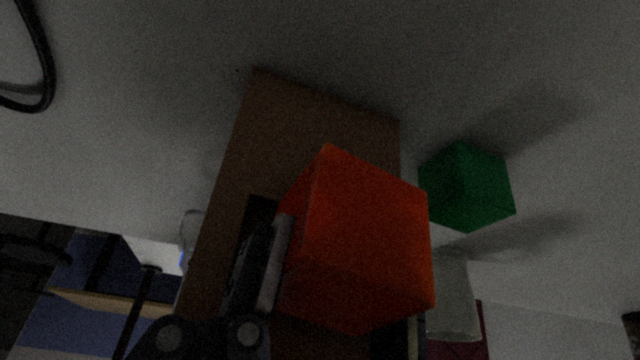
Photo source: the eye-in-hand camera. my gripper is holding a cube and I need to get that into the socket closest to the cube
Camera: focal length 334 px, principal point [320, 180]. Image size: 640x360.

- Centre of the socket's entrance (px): [289, 253]
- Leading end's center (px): [315, 265]
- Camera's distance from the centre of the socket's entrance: 17.3 cm
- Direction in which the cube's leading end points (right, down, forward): [-0.46, 0.53, 0.71]
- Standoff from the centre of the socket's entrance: 1.54 cm
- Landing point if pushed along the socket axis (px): [304, 273]
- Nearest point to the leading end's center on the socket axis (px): [298, 243]
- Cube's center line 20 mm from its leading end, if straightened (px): [332, 253]
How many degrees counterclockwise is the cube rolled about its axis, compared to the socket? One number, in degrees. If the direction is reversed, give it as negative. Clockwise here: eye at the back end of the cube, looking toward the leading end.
-6.0
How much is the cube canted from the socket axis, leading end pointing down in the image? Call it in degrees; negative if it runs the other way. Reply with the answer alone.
6.6
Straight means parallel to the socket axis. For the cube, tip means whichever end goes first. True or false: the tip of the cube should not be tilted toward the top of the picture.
False
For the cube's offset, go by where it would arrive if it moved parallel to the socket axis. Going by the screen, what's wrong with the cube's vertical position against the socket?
It's low
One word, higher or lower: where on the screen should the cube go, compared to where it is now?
higher
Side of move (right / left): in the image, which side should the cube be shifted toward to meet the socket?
Left
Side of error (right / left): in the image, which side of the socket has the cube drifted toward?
Right
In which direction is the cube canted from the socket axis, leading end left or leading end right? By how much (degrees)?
6.4 deg left
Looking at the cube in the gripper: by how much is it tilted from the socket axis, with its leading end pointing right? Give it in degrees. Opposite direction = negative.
-6.4
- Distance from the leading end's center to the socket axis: 1.26 cm
